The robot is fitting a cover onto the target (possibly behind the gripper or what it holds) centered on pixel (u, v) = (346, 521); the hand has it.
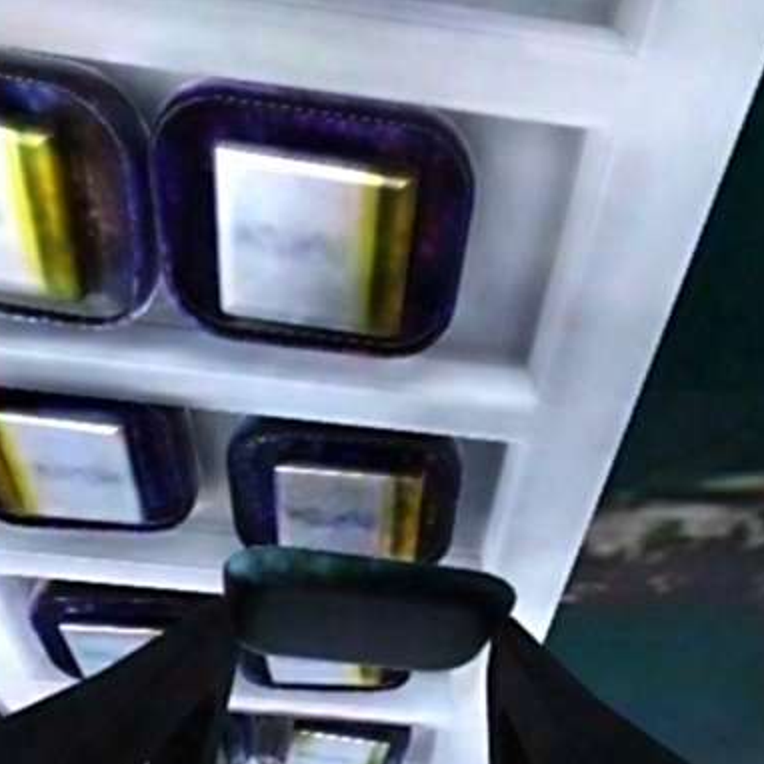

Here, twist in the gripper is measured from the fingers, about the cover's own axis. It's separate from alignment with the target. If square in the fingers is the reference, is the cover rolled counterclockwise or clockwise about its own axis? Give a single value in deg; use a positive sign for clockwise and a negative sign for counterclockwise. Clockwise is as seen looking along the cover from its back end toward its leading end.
+8.0
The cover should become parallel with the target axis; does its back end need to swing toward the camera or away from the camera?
toward
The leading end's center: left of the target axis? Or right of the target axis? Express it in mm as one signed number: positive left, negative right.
-5.1
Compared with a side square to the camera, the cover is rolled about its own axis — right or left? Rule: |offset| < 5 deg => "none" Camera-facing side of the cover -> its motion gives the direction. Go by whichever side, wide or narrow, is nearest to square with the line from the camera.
right
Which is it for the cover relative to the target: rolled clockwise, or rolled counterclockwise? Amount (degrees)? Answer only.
7.6 deg clockwise
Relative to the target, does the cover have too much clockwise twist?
Yes.
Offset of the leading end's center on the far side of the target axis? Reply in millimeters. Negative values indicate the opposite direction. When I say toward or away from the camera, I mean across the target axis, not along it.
-7.3
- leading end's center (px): (364, 610)
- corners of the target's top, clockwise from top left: (270, 466), (423, 477), (413, 569), (278, 561)
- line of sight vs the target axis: 45.5 deg
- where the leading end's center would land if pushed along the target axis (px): (374, 498)
